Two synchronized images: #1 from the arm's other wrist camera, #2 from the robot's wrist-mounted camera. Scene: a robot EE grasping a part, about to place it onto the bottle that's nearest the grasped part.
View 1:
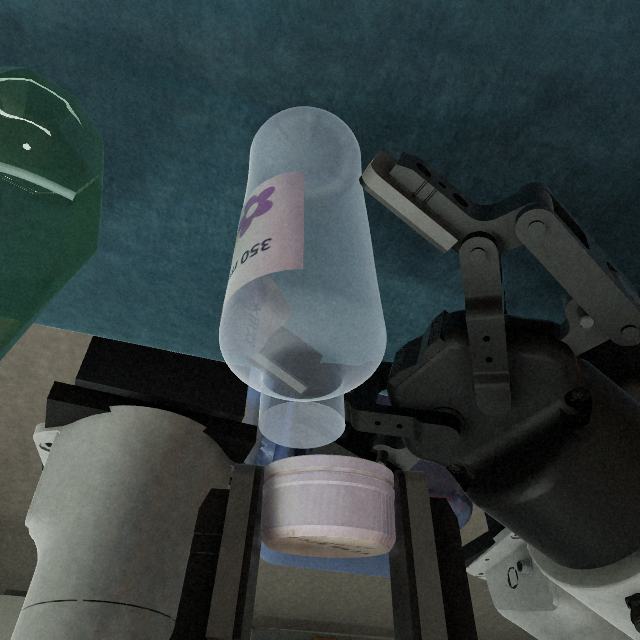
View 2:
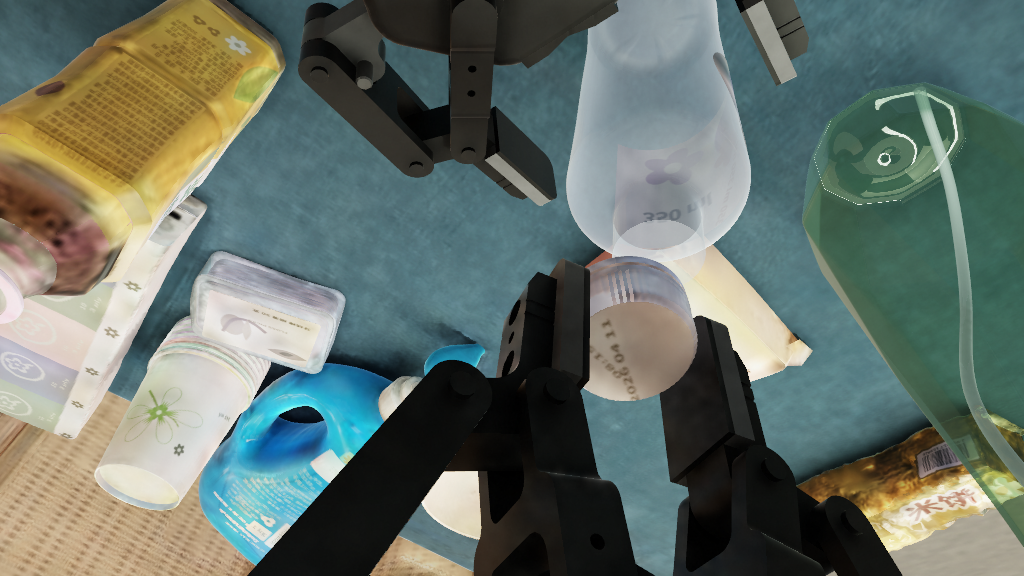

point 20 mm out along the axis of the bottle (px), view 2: [662, 306]
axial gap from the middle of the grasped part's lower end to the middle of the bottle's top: 19 mm

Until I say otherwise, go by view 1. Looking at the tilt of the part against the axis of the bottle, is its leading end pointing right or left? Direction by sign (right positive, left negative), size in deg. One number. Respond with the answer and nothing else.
+2

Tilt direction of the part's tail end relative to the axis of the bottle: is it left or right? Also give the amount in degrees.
left, 2 deg
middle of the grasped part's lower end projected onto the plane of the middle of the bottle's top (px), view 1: [327, 412]
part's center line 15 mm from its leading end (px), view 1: [326, 538]
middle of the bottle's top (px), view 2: [658, 256]
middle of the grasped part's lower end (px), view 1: [328, 474]

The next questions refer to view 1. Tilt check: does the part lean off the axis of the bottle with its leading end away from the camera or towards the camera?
towards

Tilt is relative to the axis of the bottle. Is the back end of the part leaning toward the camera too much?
No

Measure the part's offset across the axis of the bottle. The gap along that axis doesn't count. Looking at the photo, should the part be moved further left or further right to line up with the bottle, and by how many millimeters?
Further left, 7 mm

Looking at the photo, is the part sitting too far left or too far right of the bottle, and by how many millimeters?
Too far right, 7 mm

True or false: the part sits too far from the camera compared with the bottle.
False

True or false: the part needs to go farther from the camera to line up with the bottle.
True
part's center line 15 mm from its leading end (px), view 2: [631, 346]
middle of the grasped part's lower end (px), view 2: [622, 311]
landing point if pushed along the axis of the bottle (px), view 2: [622, 264]
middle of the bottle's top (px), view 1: [301, 426]

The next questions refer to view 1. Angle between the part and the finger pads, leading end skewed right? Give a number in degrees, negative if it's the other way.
0
